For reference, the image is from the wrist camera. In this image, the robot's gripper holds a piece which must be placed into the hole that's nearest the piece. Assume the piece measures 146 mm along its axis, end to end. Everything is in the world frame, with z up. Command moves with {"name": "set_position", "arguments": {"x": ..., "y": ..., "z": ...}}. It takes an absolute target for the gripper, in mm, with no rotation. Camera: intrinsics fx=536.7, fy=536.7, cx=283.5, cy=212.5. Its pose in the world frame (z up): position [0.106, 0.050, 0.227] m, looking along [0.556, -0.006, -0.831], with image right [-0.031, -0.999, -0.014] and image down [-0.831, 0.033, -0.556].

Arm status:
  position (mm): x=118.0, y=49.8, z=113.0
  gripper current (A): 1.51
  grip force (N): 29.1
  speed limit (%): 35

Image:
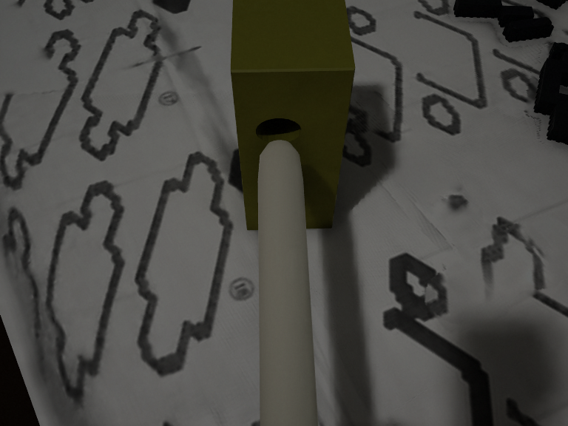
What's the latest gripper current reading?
1.51 A
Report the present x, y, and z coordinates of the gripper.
x=118.0, y=49.8, z=113.0
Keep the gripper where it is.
{"name": "set_position", "arguments": {"x": 118.0, "y": 49.8, "z": 113.0}}
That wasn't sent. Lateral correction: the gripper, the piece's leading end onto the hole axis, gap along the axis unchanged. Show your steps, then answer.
Now at x=118.0, y=49.8, z=113.0
Move by x=0.0, y=0.1, z=-3.2
x: 118.0 + 0.0 = 118.0
y: 49.8 + 0.1 = 49.9
z: 113.0 - 3.2 = 109.8
=> {"name": "set_position", "arguments": {"x": 118.0, "y": 49.9, "z": 109.8}}
